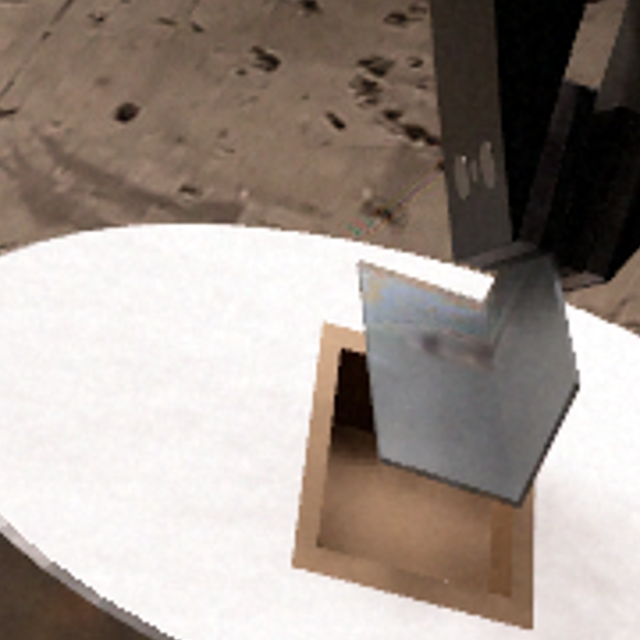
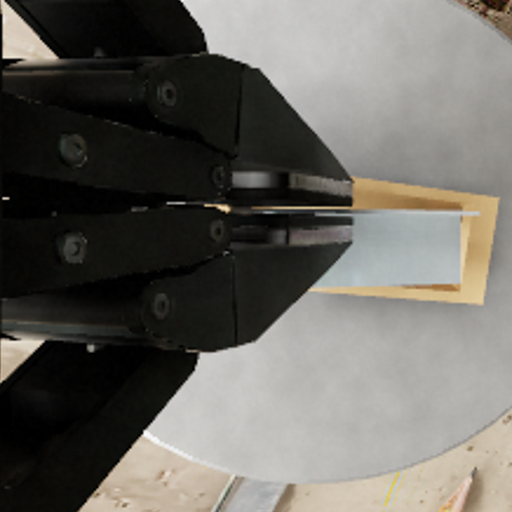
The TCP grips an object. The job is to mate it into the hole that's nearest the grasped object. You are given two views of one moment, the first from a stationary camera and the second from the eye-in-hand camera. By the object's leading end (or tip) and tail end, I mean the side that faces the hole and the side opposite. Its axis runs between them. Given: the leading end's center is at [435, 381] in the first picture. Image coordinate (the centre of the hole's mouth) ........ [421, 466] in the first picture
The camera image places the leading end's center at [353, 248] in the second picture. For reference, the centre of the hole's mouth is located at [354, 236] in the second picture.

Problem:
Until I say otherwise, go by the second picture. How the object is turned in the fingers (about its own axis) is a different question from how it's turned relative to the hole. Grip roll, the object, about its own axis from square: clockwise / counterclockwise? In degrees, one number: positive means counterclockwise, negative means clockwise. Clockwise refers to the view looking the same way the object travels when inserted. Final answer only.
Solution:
1
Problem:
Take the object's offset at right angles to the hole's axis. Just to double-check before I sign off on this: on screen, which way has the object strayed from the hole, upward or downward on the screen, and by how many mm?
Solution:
Downward, 1.1 mm
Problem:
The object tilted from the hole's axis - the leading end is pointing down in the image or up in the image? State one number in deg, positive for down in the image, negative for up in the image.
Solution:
7
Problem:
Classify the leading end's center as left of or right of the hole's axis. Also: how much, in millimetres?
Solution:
1.3 mm left
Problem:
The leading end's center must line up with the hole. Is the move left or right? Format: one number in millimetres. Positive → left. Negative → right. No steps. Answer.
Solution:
-1.3
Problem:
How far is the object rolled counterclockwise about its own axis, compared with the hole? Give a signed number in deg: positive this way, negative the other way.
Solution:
7
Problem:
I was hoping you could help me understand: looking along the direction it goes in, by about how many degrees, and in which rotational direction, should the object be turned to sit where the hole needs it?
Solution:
7° clockwise
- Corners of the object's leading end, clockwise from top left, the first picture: [356, 264], [486, 308], [520, 509], [379, 462]
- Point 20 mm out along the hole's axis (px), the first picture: [468, 317]
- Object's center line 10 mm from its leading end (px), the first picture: [468, 311]
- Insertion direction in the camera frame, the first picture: [-0.26, 0.88, 0.39]
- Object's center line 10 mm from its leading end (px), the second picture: [359, 250]
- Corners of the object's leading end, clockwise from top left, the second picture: [231, 208], [460, 211], [459, 283], [231, 290]
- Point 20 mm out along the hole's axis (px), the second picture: [363, 249]
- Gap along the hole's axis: 10.6 mm
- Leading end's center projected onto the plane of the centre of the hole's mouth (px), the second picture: [349, 241]
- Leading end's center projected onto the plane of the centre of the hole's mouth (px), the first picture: [410, 459]
